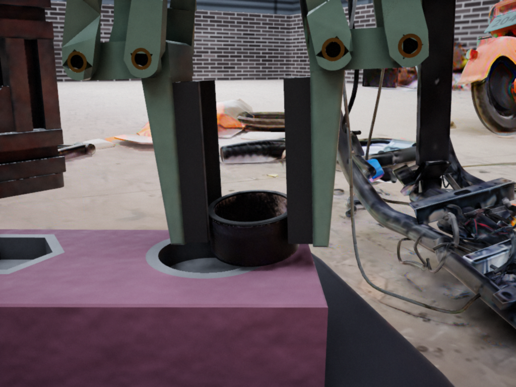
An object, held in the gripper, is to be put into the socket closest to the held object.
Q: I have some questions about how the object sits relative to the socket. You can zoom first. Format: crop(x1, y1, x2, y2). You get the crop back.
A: crop(90, 77, 400, 387)
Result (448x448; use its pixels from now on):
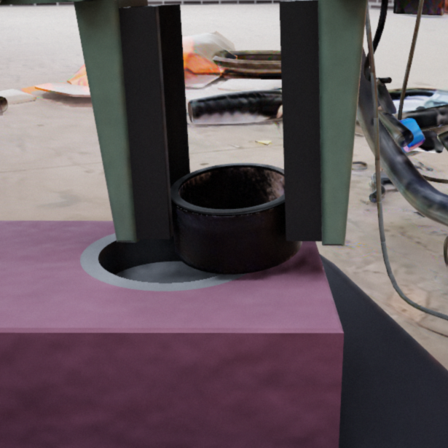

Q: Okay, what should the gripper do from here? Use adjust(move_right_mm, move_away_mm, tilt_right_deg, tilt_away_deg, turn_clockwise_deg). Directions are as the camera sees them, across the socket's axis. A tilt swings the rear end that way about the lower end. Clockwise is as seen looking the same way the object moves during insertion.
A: adjust(-15.6, 1.3, 5, 7, 0)

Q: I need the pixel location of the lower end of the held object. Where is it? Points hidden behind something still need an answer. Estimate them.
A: (238, 242)

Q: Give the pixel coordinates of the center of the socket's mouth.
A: (171, 253)

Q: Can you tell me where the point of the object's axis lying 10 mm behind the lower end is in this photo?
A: (235, 203)

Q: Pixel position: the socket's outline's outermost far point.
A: (174, 229)

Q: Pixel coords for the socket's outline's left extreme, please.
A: (98, 254)

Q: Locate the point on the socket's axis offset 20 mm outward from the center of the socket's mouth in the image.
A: (170, 171)

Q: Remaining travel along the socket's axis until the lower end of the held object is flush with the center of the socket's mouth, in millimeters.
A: 3 mm

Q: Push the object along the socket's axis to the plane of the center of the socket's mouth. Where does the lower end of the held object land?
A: (238, 255)
